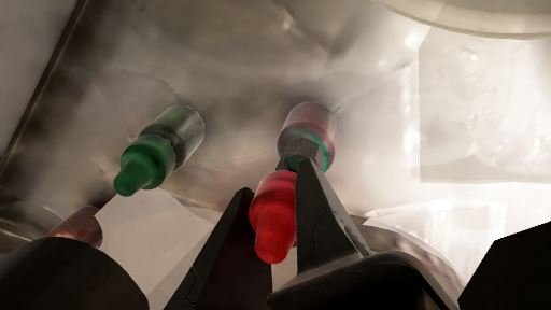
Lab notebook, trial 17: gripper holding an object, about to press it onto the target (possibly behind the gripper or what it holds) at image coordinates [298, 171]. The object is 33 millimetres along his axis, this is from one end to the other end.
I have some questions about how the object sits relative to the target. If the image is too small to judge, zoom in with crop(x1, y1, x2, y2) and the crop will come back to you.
crop(190, 90, 370, 270)
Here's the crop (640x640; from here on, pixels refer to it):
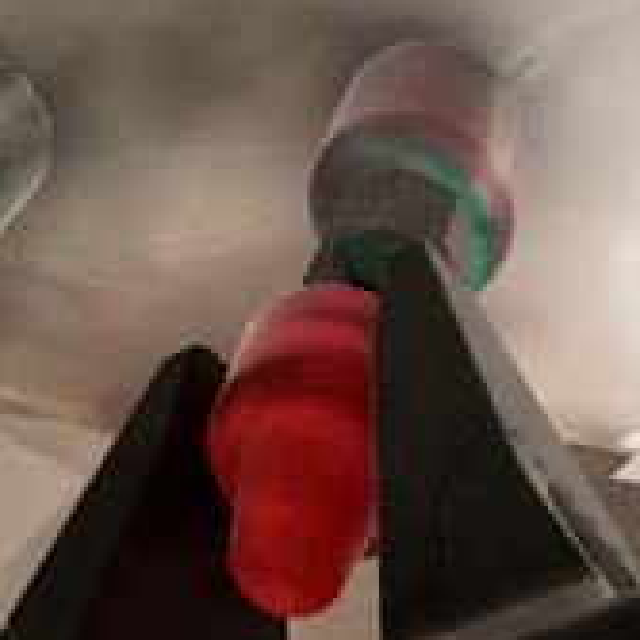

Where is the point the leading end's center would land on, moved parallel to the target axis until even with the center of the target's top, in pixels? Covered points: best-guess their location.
[376, 304]

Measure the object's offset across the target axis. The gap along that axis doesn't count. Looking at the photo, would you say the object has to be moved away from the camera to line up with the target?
No

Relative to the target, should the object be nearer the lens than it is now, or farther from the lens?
Nearer

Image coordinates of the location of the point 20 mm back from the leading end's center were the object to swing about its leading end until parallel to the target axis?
[305, 489]

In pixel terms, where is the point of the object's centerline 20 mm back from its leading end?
[304, 490]

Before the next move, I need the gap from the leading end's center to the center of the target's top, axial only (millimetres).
17.3

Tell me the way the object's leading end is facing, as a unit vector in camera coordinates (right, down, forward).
[0.21, -0.39, 0.90]
